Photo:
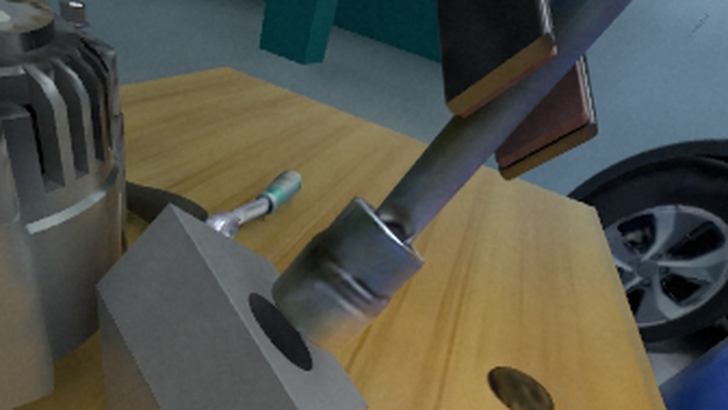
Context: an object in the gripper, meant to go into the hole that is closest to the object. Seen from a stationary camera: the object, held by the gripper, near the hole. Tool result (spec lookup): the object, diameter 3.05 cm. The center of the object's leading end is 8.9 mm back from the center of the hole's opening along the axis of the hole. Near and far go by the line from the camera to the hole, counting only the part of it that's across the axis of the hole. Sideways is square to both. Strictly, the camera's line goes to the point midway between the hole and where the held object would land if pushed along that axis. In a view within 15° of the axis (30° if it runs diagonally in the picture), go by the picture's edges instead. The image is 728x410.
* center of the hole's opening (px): (281, 331)
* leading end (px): (307, 317)
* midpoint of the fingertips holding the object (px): (521, 109)
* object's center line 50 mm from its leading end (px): (431, 186)
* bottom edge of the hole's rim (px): (312, 369)
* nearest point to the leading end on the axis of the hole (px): (303, 314)
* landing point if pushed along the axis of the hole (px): (286, 334)
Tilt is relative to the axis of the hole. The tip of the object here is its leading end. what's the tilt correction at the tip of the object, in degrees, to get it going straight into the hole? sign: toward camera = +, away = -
+7°
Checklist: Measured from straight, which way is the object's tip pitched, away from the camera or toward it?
The tip is pitched 7° away from the camera.
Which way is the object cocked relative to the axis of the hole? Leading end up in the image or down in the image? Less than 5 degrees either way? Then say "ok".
down
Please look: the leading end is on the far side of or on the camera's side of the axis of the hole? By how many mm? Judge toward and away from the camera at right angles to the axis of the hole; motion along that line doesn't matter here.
Hard to tell from this view: somewhere between 2 mm to the camera's side and 9 mm to the far side. A closer look or another angle would help.
